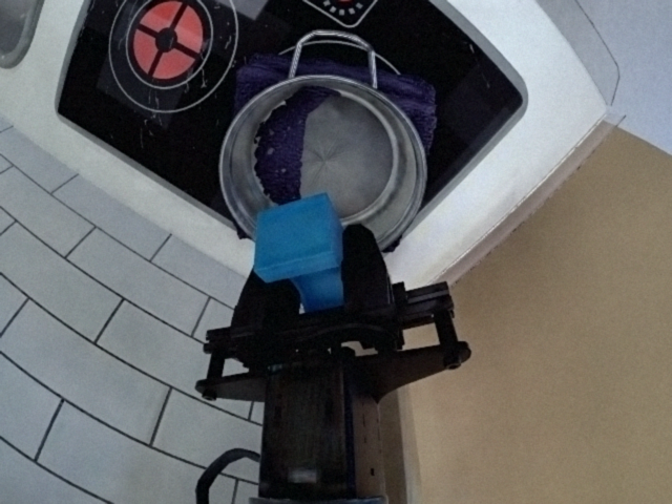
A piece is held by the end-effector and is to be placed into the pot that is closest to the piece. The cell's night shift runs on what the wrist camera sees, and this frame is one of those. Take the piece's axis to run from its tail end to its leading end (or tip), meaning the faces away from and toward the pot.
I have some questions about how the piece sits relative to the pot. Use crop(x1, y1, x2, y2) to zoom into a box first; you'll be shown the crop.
crop(120, 40, 510, 430)
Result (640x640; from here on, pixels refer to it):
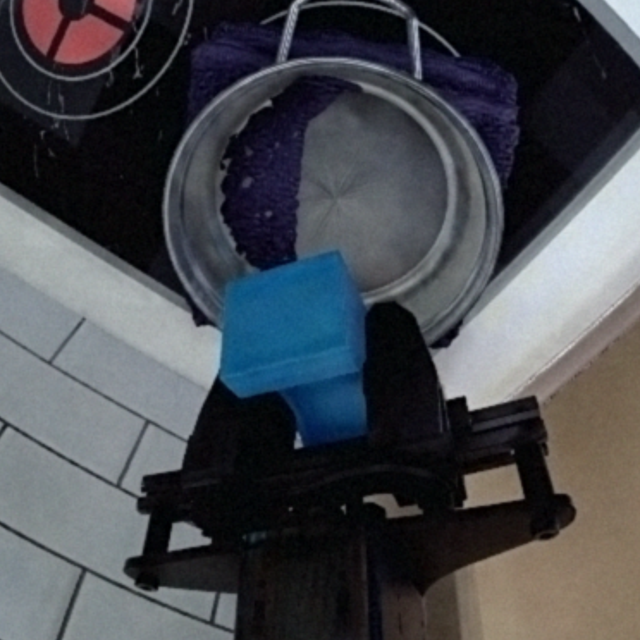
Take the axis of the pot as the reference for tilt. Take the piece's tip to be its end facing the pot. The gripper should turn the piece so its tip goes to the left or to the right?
So the tip goes to the right.
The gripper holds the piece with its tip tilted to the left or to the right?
The tip is tilted to the left.
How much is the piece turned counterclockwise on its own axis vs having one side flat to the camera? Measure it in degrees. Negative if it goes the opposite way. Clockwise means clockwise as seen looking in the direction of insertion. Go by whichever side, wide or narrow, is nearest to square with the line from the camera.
+17
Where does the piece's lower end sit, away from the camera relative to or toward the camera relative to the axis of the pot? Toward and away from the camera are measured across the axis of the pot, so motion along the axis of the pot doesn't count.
Away
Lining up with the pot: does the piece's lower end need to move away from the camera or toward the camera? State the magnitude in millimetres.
24 mm toward
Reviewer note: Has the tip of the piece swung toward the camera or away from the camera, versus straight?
The tip has swung 19° toward the camera.
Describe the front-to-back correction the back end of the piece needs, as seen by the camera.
Leaning toward the camera
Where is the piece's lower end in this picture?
[324, 335]
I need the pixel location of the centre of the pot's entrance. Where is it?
[329, 233]
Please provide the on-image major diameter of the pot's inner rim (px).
328
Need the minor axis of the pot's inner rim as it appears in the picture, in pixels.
300
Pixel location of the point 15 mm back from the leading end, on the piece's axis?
[327, 382]
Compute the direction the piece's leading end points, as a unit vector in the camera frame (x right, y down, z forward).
[-0.09, -0.82, 0.56]
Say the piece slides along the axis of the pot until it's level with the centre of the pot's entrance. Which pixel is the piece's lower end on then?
[328, 307]
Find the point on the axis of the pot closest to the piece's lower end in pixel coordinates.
[324, 257]
